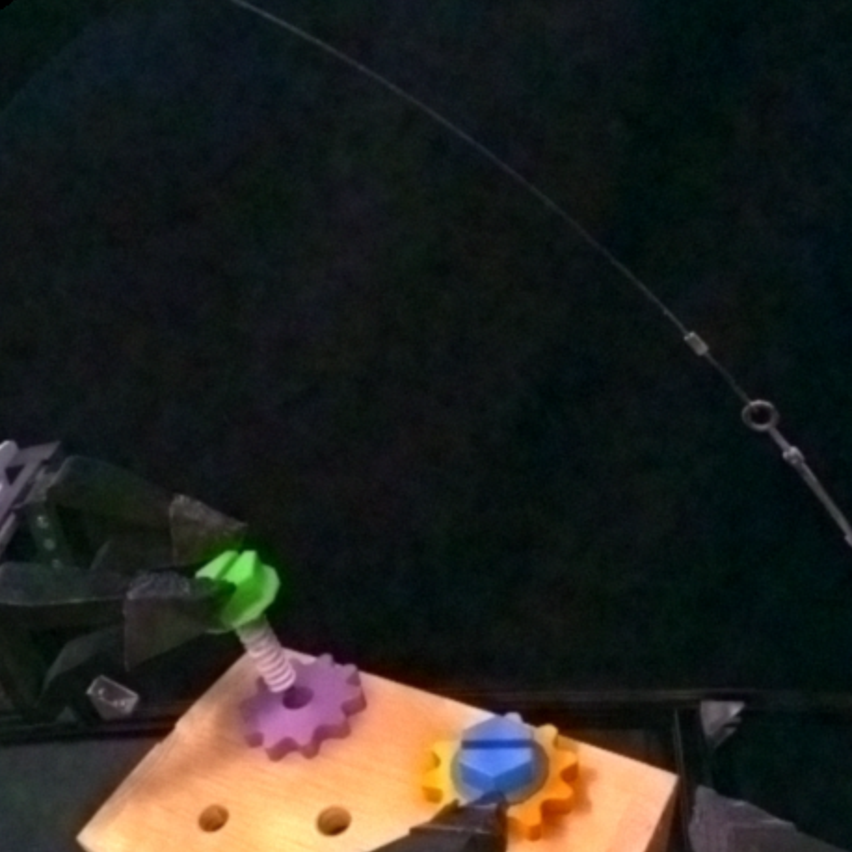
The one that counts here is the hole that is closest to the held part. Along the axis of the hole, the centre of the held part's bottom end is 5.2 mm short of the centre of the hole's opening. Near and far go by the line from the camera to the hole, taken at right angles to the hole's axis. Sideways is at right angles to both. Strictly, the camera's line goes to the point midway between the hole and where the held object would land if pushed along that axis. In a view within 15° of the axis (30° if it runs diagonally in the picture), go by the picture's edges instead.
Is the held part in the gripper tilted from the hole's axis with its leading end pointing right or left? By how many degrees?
right, 6 degrees
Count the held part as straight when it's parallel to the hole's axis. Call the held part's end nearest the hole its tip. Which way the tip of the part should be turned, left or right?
It should be turned to the left.
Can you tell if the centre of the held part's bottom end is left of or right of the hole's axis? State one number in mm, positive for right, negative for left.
-3.8
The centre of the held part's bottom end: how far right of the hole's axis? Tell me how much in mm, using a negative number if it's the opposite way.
-3.8
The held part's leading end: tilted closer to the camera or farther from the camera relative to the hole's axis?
farther
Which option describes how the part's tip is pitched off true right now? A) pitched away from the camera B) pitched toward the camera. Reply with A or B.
A
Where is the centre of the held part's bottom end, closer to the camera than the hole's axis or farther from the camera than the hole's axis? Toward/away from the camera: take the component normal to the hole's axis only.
farther
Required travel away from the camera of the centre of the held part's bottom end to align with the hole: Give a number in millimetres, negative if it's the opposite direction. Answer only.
-5.5
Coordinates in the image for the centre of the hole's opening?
(298, 697)
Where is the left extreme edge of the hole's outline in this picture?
(282, 704)
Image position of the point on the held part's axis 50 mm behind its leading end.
(231, 593)
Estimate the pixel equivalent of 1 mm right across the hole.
2.5
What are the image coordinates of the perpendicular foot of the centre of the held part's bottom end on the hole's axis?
(294, 688)
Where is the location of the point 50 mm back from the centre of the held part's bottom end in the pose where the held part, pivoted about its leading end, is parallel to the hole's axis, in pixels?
(243, 583)
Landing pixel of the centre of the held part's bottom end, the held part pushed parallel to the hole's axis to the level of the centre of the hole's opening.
(286, 693)
